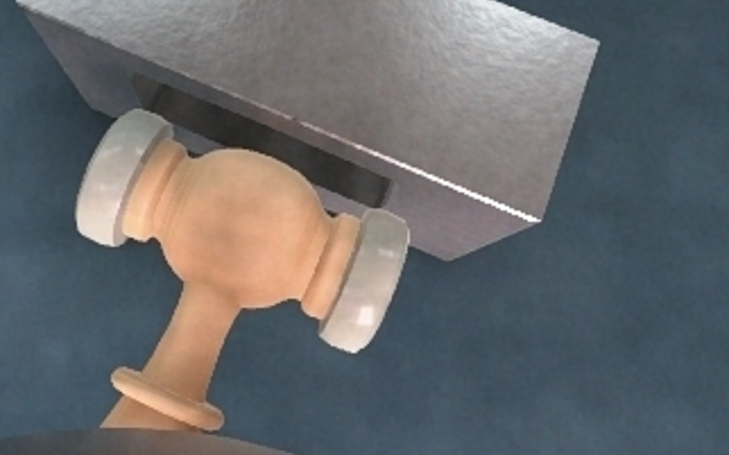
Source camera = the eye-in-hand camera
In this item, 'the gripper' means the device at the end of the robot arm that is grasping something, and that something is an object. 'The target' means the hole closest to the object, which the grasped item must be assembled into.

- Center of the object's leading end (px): [271, 160]
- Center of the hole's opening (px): [260, 144]
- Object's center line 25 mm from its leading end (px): [230, 253]
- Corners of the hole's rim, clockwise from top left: [122, 64], [405, 184], [379, 212], [145, 112]
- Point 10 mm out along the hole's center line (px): [245, 177]
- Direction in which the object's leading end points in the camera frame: [0.39, -0.87, 0.32]
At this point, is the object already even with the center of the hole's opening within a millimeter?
No
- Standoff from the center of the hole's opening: 6.0 mm
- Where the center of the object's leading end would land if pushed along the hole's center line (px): [280, 139]
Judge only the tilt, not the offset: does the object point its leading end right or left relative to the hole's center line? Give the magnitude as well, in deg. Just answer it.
1° left
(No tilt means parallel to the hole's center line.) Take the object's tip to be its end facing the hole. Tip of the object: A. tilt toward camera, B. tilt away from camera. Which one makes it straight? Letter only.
A
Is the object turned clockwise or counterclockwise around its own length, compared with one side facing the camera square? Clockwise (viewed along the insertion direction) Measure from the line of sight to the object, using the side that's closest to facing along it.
Counterclockwise
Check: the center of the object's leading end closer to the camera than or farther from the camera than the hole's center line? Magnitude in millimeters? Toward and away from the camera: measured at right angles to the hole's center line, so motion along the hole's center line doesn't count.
Hard to tell from this view: probably between 17.0 mm closer and 6.0 mm closer. I'd look again from closer, or from another side.
